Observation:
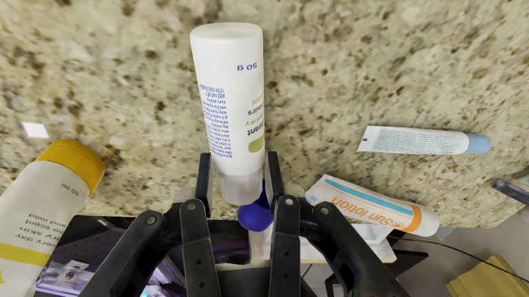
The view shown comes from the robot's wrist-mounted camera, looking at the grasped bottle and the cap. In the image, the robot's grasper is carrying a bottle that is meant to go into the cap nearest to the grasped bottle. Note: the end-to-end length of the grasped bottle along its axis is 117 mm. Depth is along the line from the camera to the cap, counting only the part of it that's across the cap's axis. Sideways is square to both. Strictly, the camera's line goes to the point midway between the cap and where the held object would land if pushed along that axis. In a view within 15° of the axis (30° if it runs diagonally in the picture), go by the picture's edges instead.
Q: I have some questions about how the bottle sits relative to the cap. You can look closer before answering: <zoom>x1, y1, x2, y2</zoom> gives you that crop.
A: <zoom>110, 0, 370, 260</zoom>
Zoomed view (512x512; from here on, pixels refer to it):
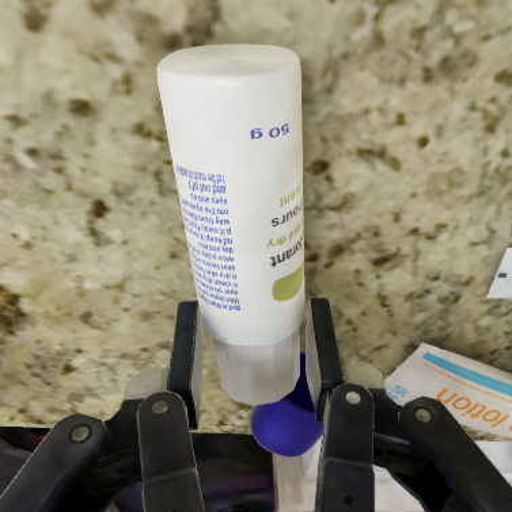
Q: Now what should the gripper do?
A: Tilt the bottle's back end 21 degrees to the right and 11 degrees further from the camera, pivoting on its leading end. Move the bottle 20.5 mm to the right and 23.7 mm further from the camera. Then push it straight in.
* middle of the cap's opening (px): (309,382)
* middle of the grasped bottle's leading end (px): (259,373)
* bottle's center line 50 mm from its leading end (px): (250,274)
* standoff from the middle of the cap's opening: 11.7 mm
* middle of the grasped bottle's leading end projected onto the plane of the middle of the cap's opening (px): (250,391)
